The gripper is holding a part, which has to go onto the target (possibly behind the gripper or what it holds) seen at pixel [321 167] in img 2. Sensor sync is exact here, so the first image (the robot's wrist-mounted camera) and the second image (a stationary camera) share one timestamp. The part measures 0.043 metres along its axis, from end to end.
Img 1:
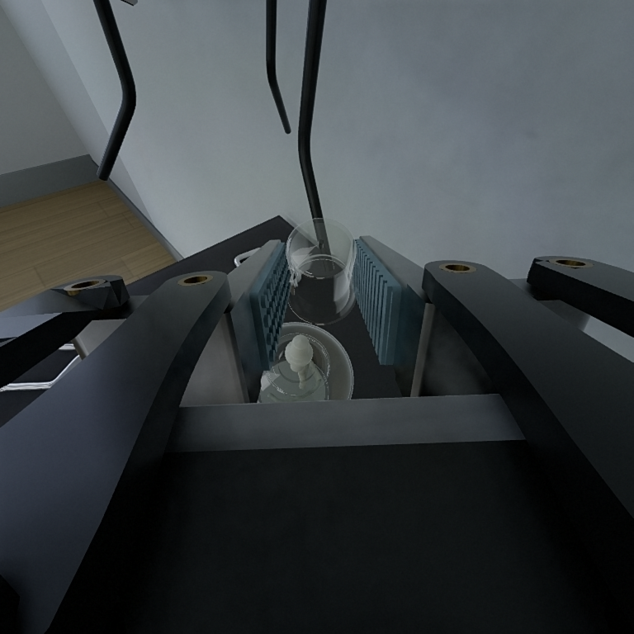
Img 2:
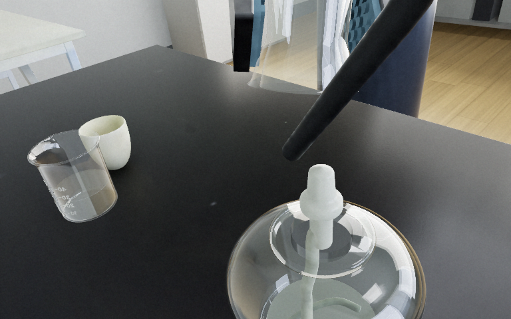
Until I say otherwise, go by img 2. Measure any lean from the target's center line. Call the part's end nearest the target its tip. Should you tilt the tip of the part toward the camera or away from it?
away

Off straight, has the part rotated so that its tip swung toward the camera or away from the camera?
Toward the camera

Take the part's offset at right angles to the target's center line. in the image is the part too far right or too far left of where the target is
too far left

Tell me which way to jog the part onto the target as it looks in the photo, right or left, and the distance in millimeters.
Right, 6.2 millimeters

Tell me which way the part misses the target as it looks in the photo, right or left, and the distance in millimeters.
Left, 6.2 millimeters

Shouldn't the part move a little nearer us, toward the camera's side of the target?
No

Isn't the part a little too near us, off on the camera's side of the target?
Yes

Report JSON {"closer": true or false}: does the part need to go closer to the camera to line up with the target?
{"closer": false}

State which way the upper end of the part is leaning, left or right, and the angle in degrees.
Right, 6 degrees
